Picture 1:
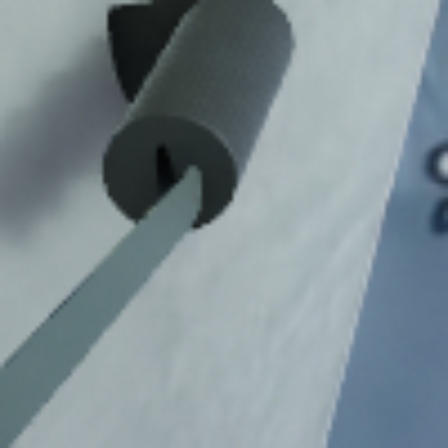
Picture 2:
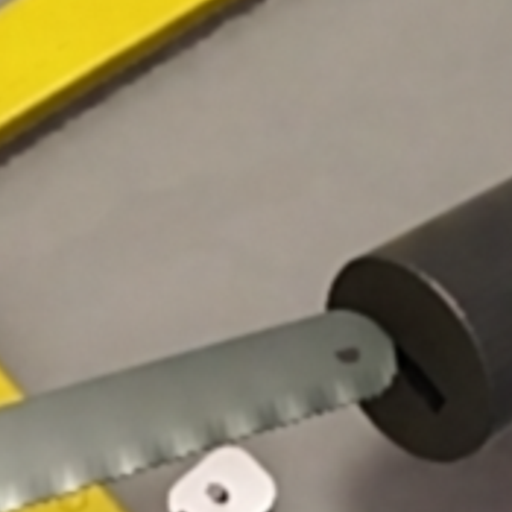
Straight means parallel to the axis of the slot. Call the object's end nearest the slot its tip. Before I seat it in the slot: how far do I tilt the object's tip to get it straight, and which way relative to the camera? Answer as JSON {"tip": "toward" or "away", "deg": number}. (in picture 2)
{"tip": "away", "deg": 5}

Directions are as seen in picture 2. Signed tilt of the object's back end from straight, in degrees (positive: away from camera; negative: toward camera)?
+5°

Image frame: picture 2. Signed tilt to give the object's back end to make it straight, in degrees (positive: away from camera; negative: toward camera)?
-5°

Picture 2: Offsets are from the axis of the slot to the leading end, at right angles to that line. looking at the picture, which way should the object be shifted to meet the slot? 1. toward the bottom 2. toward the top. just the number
1

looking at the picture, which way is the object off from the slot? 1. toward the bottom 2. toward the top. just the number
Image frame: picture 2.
2

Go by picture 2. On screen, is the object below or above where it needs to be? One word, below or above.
above

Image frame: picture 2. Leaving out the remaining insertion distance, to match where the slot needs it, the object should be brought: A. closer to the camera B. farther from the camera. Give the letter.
B

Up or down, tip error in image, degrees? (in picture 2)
Down 13°

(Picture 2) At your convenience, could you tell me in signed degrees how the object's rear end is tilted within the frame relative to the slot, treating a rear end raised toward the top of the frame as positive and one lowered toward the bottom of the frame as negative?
+13°

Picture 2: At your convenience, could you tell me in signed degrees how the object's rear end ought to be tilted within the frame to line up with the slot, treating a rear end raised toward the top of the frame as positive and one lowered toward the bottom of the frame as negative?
-13°
